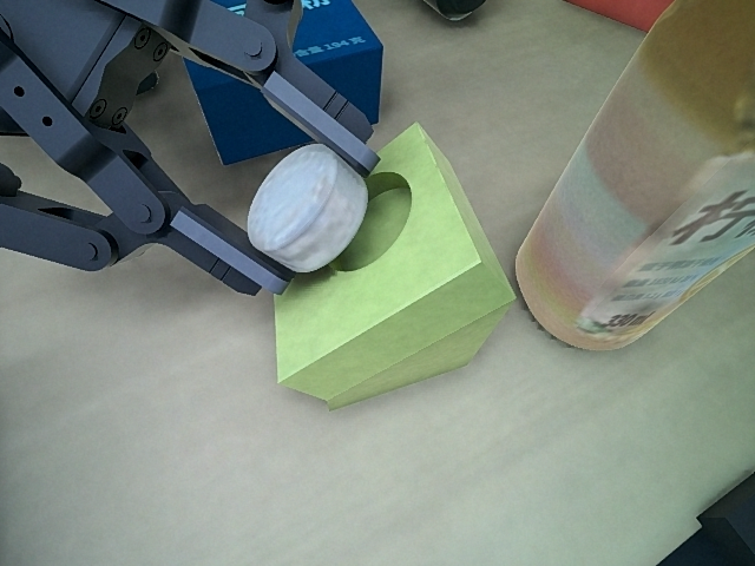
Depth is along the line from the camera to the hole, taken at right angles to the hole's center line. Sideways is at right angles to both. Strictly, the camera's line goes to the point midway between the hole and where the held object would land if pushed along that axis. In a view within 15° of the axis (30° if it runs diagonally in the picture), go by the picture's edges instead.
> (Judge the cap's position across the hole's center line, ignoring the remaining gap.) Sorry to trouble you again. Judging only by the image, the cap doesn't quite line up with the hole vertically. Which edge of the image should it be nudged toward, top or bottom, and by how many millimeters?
Top, 9.0 mm
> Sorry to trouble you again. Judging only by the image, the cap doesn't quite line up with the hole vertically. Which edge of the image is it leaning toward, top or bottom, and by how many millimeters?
Bottom, 9.0 mm
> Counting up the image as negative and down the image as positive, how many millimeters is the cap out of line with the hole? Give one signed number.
+9.0 mm
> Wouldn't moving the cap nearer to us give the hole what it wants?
Yes
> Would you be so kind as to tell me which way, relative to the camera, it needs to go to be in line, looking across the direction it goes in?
Toward the camera
